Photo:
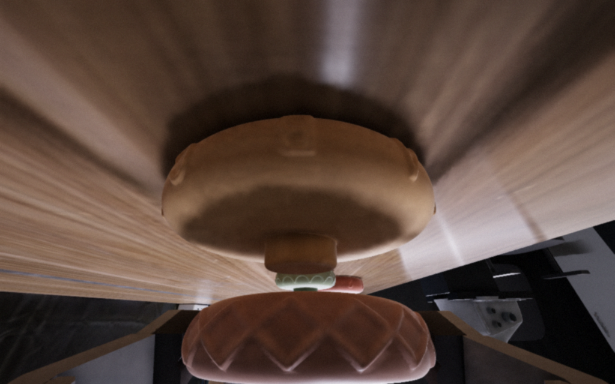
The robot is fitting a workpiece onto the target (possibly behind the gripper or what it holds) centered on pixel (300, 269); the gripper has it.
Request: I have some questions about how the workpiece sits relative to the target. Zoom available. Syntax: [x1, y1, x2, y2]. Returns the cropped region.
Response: [150, 74, 460, 384]
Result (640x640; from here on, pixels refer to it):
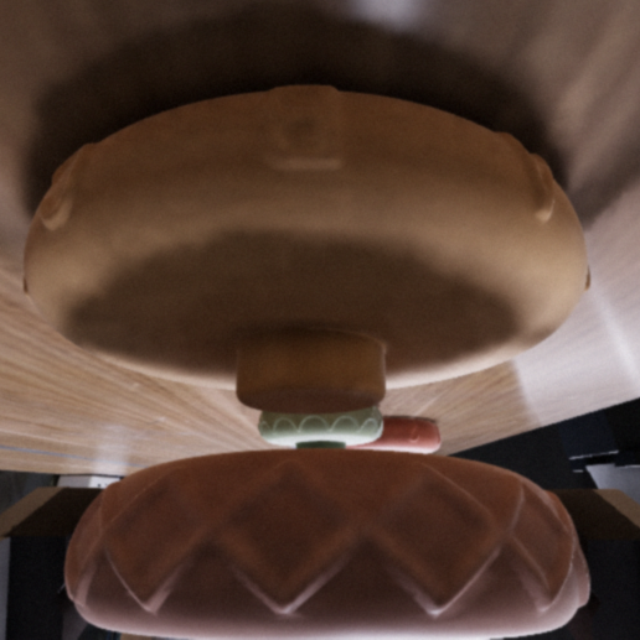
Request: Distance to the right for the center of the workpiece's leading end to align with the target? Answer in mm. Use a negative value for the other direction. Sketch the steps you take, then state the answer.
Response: Leading end at (326, 493), target at (311, 403)
Gap along the axis ≈ 13.4 mm
Pushed straight on, it lands at (325, 414)
Its miss has a component of 13.9 px to the right
Scale that way ≈ 5.44 px/mm
Offset = 13.9 / 5.44 = 2.6 mm
So: -2.6
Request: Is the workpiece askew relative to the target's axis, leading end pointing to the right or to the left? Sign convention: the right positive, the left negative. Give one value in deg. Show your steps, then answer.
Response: Leading end at (326, 493)
10 mm back along its center line: (325, 564)
If it were straight, that would be at (326, 564)
The difference has a component of 1.1 px to the left
At about 6.06 px/mm, that's 1.1 / 6.06 = 0.2 mm
Its rear end leans asin(0.2 / 10) = 1° that way, so its leading end points to the right
So: 1
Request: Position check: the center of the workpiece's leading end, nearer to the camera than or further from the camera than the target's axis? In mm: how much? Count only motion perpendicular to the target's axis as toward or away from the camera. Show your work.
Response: Leading end at (326, 493), target at (311, 403)
Gap along the axis ≈ 13.4 mm
Pushed straight on, it lands at (325, 414)
Its miss has a component of 10.7 px further from the camera
Scale that way ≈ 0.94 px/mm
Offset = 10.7 / 0.94 = 11.4 mm
So: 11.4 mm further
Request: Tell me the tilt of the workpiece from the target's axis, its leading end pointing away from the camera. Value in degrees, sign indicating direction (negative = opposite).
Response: 9
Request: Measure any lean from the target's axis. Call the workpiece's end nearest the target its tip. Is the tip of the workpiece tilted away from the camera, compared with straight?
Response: Yes
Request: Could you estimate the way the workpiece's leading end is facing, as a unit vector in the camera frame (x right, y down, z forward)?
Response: [0.00, -0.77, 0.64]
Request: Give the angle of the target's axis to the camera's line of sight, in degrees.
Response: 80
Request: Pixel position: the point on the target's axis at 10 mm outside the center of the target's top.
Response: (310, 469)
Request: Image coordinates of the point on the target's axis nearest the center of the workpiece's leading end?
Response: (310, 494)
